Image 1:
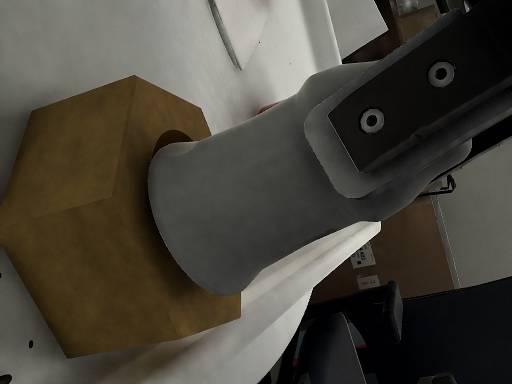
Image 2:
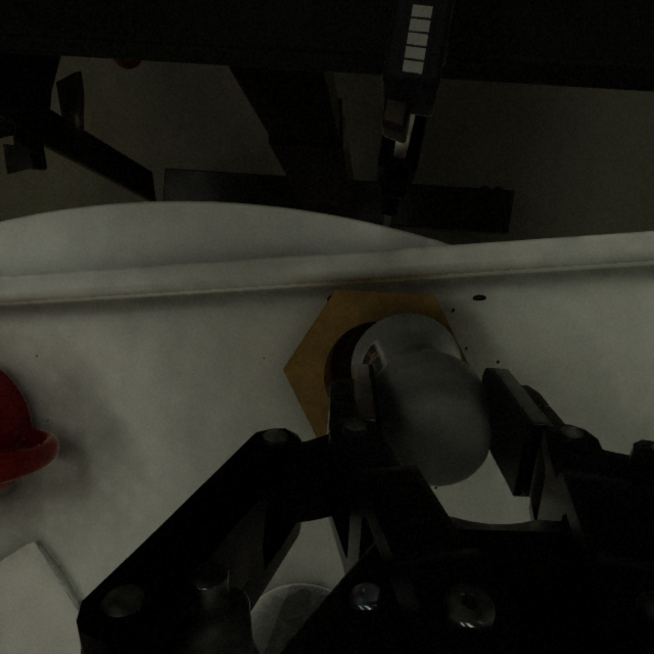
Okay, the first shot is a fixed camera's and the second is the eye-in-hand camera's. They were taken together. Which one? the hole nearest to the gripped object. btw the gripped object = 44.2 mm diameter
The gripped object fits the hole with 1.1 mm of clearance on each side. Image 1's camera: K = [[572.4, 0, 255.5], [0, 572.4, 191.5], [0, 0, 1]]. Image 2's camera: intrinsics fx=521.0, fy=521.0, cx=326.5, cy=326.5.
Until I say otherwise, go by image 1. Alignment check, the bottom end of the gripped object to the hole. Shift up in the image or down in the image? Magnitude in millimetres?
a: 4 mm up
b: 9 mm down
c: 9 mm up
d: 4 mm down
a

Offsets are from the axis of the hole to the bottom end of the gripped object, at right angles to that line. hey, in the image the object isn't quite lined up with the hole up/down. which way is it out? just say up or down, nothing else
down
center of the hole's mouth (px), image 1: (193, 206)
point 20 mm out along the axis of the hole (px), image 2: (379, 384)
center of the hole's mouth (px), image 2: (379, 376)
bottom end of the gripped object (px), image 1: (201, 220)
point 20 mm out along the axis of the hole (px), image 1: (255, 190)

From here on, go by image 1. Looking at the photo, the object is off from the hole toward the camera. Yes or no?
Yes

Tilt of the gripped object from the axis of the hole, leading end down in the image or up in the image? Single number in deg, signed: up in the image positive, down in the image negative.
-11

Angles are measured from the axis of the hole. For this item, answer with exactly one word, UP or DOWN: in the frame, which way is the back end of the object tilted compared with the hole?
UP
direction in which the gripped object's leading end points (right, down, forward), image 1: [-0.83, 0.41, 0.38]
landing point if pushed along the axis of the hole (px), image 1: (180, 225)
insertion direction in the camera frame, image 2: [0.10, -0.05, 0.99]
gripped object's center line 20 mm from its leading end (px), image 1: (262, 189)
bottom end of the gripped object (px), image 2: (405, 366)
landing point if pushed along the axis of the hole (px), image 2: (404, 364)
